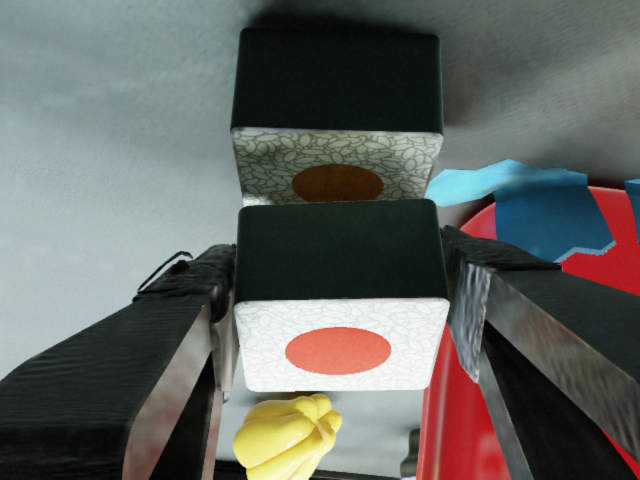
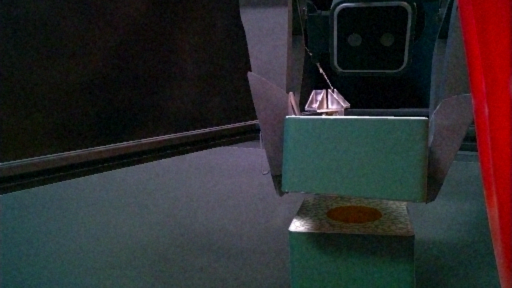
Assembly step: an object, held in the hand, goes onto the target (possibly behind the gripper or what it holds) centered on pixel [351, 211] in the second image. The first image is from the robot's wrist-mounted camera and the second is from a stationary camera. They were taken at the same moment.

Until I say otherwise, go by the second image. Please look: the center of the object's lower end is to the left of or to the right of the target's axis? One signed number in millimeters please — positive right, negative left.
0
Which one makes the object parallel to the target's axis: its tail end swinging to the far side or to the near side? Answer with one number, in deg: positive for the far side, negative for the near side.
-11
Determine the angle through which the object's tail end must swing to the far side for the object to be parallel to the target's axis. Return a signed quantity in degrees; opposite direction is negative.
-11
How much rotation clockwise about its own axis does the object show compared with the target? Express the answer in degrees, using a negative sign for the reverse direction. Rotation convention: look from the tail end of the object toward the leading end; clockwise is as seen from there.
-1
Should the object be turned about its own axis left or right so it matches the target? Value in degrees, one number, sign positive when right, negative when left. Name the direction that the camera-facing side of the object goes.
-1
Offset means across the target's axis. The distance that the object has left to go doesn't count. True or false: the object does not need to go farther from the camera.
False
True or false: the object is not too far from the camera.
True
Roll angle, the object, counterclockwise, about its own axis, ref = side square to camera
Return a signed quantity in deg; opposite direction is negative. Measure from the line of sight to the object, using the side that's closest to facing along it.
-1
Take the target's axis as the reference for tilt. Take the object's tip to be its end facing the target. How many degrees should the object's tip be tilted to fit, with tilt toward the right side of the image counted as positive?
5°
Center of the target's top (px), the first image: [333, 183]
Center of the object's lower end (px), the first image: [334, 256]
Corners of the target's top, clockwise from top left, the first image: [227, 126], [446, 135], [417, 228], [244, 221]
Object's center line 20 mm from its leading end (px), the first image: [339, 345]
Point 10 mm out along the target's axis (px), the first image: [332, 230]
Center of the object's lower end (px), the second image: [351, 192]
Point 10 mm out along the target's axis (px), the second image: [350, 182]
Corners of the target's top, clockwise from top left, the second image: [304, 195], [406, 197], [416, 233], [286, 229]
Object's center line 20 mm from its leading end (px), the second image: [355, 126]
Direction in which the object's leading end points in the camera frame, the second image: [-0.06, 1.00, -0.02]
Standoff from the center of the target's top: 10 mm
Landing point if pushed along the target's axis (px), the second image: [352, 224]
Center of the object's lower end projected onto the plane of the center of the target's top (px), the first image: [335, 212]
